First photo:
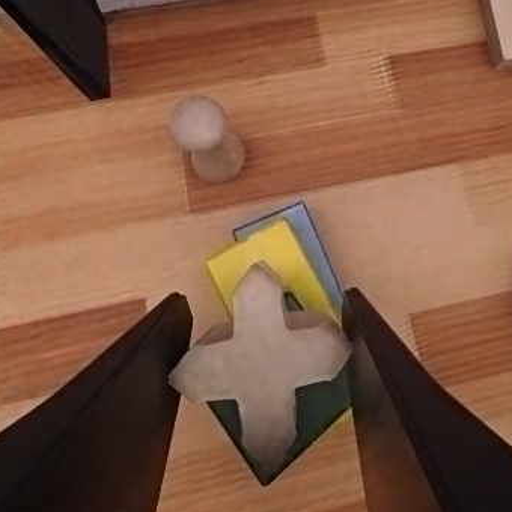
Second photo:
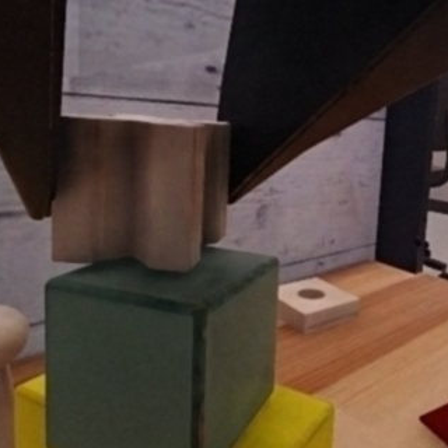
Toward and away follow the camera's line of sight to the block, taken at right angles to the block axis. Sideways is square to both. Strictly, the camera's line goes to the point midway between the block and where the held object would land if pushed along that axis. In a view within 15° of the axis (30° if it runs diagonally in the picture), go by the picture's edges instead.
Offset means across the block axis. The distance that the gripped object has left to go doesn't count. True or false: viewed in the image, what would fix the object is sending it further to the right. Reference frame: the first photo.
True

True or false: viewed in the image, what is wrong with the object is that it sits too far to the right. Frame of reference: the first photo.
False

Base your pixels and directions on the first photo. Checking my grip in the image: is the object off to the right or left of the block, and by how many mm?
Left, 2 mm

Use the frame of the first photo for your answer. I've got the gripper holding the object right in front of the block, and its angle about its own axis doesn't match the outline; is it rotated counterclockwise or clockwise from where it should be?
It's rotated 15° counterclockwise from where it should be.

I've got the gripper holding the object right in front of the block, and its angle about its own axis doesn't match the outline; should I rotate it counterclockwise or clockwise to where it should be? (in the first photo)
Rotate it 15° clockwise.

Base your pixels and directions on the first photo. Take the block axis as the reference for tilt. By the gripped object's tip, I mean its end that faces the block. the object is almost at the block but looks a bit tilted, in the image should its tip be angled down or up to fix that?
its tip should be angled down.

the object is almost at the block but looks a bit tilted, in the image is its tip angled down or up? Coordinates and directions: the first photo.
its tip is angled up.

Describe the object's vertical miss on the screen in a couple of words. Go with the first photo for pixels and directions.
Too far up
